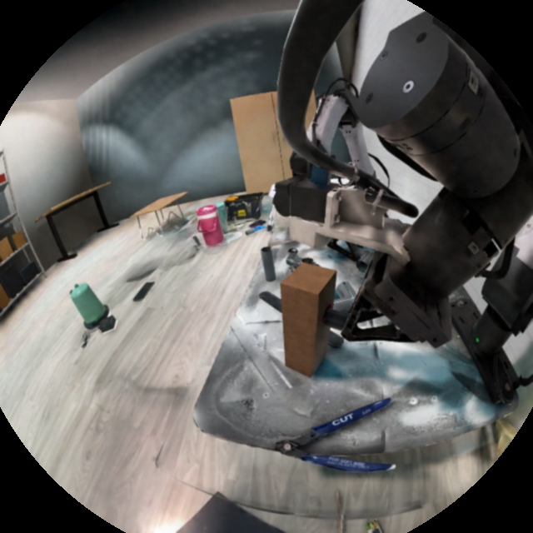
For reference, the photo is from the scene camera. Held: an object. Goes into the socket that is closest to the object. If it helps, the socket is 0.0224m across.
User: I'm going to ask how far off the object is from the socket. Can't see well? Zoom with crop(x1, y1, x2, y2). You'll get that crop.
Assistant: crop(290, 270, 390, 370)
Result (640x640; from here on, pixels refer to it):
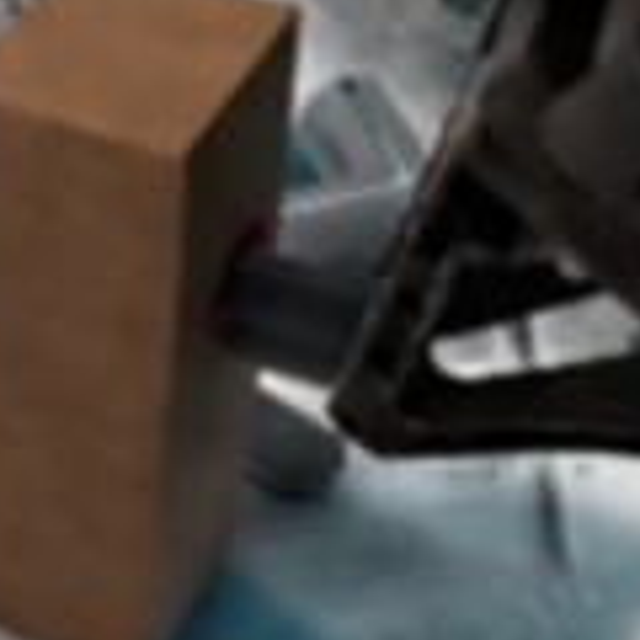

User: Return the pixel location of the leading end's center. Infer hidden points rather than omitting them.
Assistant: (239, 303)

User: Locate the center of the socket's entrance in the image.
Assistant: (238, 281)

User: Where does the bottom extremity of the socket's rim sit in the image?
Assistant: (215, 346)

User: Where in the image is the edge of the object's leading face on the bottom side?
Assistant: (221, 358)

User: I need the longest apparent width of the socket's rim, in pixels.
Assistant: 139

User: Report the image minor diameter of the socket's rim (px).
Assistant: 34

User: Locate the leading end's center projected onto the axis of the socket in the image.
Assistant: (242, 282)

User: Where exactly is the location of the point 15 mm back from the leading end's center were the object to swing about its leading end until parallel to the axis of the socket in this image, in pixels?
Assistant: (323, 331)

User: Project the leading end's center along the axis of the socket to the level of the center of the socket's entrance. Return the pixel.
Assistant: (235, 301)

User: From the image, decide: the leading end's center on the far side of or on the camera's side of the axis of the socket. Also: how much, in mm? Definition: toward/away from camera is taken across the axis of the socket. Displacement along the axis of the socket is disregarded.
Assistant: Hard to tell from this view: probably between 9 mm to the camera's side and 6 mm to the far side. I'd look again from closer, or from another side.

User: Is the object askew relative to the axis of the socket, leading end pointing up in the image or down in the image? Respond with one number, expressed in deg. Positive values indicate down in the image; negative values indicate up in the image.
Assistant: 2.1

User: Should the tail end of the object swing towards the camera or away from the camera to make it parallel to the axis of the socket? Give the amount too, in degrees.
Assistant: 4.9° away
